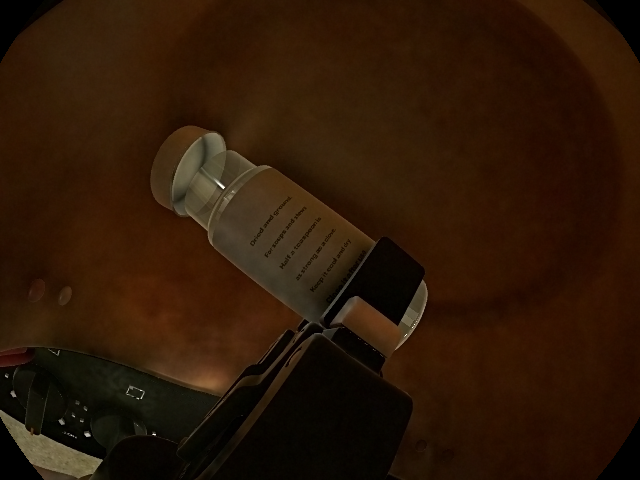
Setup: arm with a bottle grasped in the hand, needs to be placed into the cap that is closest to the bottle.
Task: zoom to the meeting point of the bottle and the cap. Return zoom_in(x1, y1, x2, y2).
zoom_in(60, 80, 390, 410)
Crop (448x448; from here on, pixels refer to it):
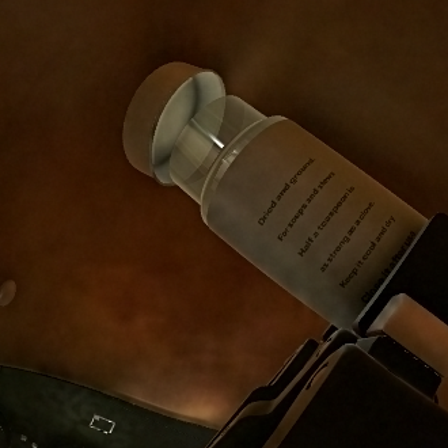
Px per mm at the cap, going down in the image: 3.1
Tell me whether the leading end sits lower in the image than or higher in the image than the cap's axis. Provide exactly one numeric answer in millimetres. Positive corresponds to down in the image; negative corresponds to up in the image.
1
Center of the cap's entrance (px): (191, 129)
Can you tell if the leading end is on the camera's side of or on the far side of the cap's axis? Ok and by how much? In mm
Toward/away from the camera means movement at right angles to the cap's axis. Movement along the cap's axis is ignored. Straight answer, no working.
Far side, 7 mm
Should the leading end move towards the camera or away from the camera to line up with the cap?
Towards
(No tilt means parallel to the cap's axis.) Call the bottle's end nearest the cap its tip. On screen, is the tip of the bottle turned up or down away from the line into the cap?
up
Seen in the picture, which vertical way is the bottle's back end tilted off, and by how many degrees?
Down, 12°
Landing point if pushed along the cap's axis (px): (198, 137)
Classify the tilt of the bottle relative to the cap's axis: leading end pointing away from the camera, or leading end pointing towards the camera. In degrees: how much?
Away, 2°
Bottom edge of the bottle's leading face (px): (180, 185)
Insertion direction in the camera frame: [-0.91, -0.41, 0.00]
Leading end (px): (208, 141)
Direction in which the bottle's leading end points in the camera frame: [-0.80, -0.60, 0.03]
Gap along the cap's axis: 5 mm
